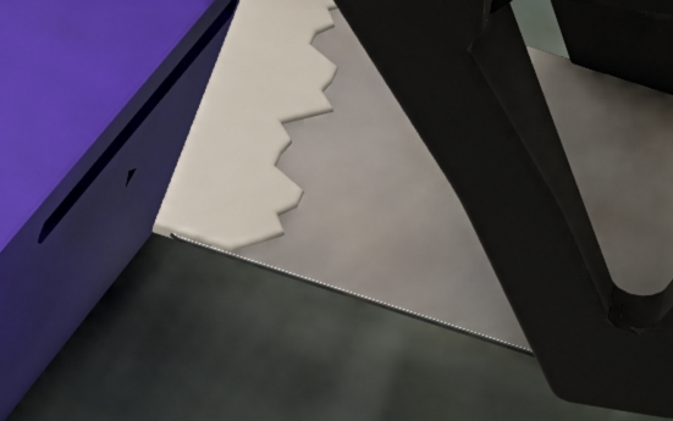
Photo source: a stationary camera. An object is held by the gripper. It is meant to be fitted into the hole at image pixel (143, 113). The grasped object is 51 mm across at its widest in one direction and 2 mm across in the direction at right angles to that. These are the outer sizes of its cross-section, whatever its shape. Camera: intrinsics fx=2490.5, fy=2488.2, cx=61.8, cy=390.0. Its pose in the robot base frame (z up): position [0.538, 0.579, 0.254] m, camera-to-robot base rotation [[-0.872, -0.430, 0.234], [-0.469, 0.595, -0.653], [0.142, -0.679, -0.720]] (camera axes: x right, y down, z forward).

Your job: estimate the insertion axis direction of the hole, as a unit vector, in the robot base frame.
[1.00, 0.00, 0.00]

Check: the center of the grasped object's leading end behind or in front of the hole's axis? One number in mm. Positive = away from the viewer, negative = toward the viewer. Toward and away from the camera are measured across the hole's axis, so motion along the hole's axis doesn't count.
-5.5

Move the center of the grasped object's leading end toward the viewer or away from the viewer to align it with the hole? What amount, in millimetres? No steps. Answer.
5.5 mm away

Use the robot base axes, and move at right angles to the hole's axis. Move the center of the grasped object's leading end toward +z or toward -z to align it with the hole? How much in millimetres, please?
8.0 mm -z

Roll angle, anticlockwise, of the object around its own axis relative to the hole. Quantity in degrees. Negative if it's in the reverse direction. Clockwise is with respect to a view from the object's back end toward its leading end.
0

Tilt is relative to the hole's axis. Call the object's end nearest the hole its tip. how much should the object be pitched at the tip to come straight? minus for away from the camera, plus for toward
-11°

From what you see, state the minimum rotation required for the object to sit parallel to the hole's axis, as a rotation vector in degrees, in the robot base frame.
[0, 2, -12]

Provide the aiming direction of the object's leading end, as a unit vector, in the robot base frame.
[0.98, 0.22, 0.03]

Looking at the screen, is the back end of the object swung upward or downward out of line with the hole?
upward

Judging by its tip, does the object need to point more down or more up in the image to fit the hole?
up

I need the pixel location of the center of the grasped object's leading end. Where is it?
(206, 88)

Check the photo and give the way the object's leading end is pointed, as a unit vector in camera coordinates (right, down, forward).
[-0.95, -0.31, 0.06]

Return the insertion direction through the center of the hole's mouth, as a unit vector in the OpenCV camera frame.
[-0.87, -0.43, 0.23]

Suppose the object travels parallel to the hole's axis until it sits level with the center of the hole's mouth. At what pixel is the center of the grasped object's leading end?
(152, 63)

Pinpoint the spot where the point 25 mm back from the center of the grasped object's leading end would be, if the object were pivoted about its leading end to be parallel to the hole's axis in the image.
(400, 175)
